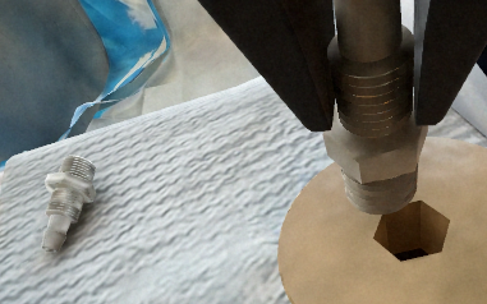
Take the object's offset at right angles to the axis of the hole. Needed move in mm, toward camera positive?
-2.1 mm
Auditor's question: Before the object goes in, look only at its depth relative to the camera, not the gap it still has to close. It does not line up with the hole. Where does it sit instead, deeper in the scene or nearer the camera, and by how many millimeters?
Nearer the camera, 2.1 mm
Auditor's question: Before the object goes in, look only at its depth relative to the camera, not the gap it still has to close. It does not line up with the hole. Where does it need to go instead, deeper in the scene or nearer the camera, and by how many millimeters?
Deeper in the scene, 2.1 mm
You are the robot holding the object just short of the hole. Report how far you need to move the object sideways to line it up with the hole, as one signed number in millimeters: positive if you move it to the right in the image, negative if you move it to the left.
+5.6 mm
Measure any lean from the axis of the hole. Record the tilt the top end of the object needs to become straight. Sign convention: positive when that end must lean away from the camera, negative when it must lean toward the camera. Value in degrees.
6°
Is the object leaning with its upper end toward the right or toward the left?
Its upper end is leaning toward the right.
